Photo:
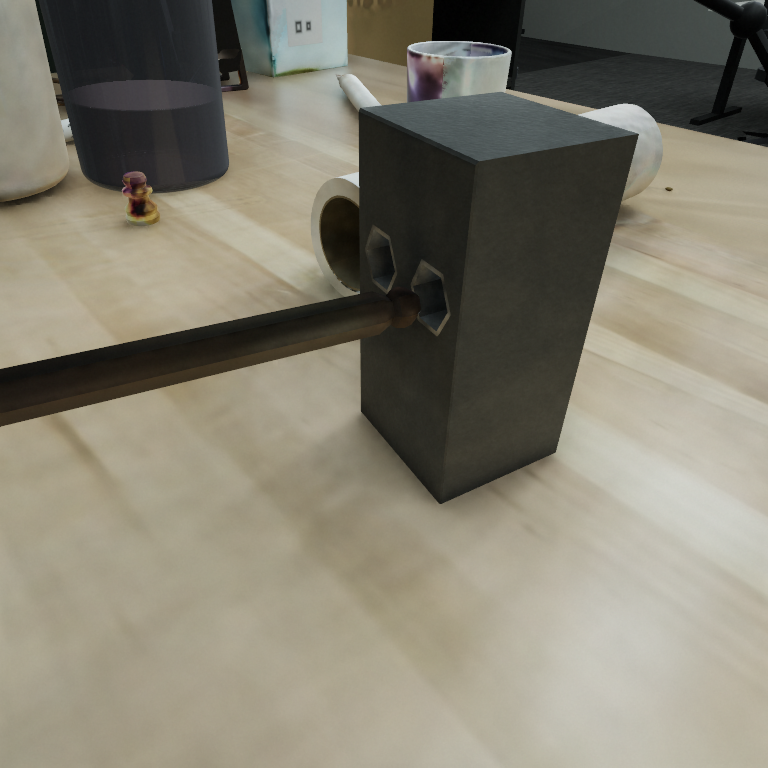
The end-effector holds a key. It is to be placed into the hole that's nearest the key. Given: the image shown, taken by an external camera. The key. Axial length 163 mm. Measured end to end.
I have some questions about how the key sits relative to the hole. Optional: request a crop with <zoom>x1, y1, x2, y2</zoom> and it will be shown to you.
<zoom>300, 210, 490, 400</zoom>
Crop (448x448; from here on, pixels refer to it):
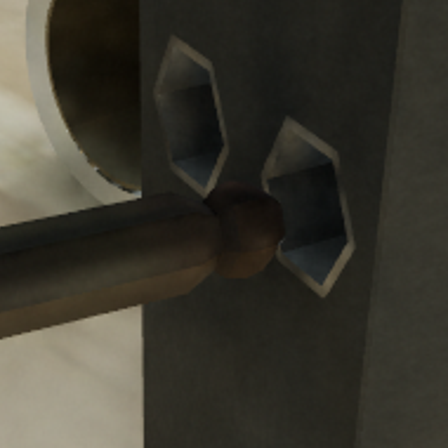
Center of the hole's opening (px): [305, 208]
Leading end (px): [270, 222]
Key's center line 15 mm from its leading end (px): [142, 251]
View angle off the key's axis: 58°
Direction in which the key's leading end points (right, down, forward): [0.86, -0.25, 0.46]
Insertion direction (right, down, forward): [0.87, -0.29, 0.41]
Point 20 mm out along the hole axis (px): [128, 257]
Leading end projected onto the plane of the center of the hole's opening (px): [287, 217]
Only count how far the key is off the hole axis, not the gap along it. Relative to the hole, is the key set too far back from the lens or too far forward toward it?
Too far back from the lens, 4 mm.
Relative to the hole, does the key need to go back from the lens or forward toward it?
Forward toward the lens, 4 mm.
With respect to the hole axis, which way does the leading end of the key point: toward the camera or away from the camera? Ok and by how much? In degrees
Away, 3°
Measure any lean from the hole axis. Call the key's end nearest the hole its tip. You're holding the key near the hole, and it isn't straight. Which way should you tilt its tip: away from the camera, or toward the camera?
toward
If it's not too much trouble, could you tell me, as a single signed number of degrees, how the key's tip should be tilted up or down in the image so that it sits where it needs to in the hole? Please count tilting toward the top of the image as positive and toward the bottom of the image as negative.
+3°
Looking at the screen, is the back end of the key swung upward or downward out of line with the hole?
upward
